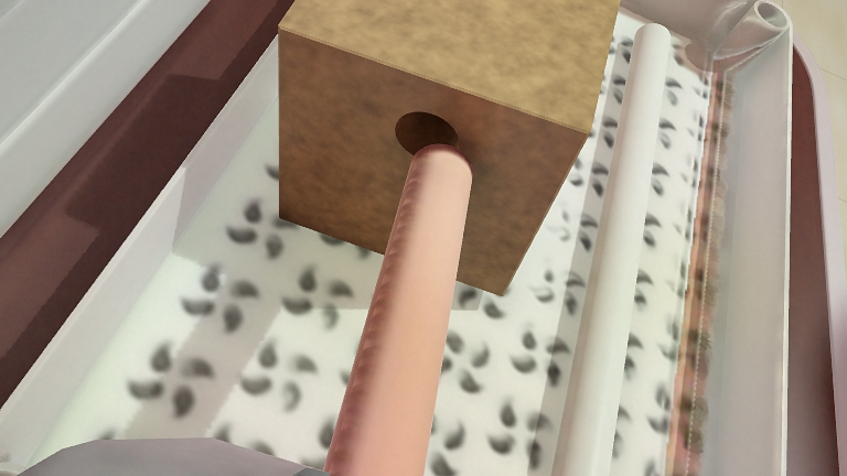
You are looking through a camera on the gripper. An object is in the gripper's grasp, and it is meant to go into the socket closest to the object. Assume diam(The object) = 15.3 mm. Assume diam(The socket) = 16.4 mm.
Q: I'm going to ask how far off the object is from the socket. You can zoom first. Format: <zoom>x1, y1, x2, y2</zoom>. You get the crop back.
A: <zoom>330, 90, 610, 370</zoom>
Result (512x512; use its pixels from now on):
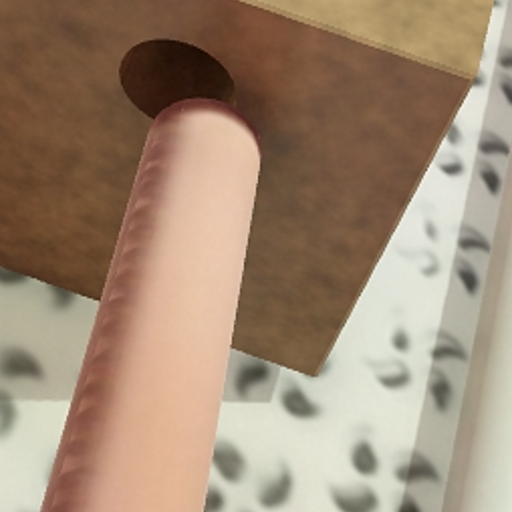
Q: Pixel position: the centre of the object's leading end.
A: (204, 147)
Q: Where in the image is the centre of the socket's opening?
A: (177, 86)
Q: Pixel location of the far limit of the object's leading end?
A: (187, 190)
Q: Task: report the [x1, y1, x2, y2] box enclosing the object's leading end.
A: [147, 98, 261, 193]
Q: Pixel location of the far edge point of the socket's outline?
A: (163, 124)
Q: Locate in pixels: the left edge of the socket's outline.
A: (120, 63)
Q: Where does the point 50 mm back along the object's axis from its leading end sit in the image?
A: (143, 418)
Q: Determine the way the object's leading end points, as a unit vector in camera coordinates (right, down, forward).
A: [0.15, -0.64, 0.76]
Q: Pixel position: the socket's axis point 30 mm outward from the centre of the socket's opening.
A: (106, 256)
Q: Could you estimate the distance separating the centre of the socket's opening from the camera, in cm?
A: 17.4 cm
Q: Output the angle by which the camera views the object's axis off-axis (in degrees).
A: 35°
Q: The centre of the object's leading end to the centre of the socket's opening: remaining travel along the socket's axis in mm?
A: 5.6 mm
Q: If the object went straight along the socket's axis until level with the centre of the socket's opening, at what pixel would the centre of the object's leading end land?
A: (215, 117)
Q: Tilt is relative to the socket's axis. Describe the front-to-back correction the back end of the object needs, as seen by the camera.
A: Leaning away from the camera
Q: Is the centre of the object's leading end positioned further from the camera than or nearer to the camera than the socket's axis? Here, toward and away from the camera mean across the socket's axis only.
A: Further
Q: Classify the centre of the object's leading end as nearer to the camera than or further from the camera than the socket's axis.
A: Further
